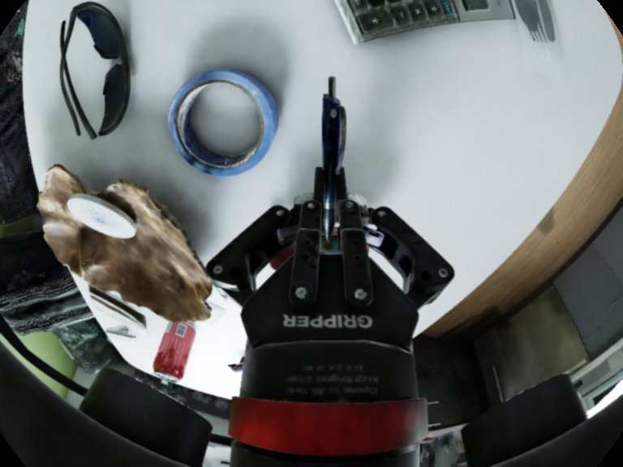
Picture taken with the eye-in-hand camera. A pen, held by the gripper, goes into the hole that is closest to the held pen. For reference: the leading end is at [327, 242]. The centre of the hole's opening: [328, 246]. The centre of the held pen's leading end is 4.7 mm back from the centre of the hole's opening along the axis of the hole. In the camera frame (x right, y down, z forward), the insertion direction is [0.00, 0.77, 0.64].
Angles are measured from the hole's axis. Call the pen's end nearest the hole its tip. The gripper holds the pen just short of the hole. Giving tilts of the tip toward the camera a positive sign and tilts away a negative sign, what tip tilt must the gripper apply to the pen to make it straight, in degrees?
+7.6°
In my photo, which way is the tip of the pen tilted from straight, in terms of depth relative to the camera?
Away from the camera
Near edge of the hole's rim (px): [328, 250]
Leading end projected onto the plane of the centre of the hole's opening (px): [327, 246]
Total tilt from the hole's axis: 7.7 degrees
